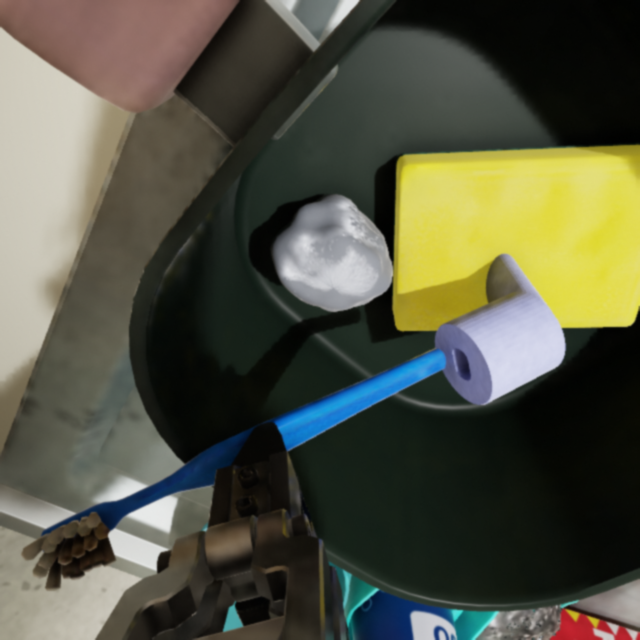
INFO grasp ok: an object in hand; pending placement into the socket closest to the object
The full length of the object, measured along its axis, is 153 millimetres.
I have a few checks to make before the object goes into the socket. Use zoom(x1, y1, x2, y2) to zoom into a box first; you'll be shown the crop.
zoom(340, 300, 480, 440)
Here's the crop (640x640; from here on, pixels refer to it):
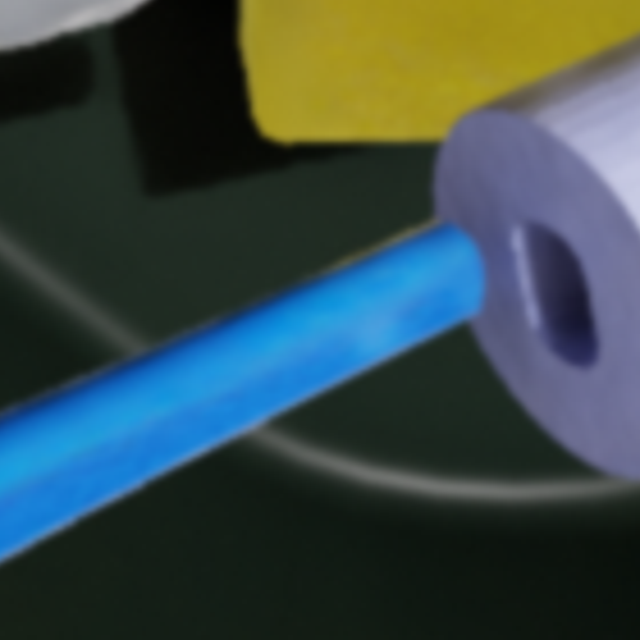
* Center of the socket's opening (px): (555, 294)
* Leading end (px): (470, 259)
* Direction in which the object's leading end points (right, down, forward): [0.88, -0.37, 0.29]
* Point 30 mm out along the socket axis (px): (254, 441)
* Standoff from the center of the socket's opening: 2.7 mm
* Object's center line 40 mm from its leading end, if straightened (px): (69, 449)
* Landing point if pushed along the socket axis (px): (496, 247)
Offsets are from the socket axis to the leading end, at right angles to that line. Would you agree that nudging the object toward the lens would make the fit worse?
No
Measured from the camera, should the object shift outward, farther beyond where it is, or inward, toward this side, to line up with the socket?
Inward
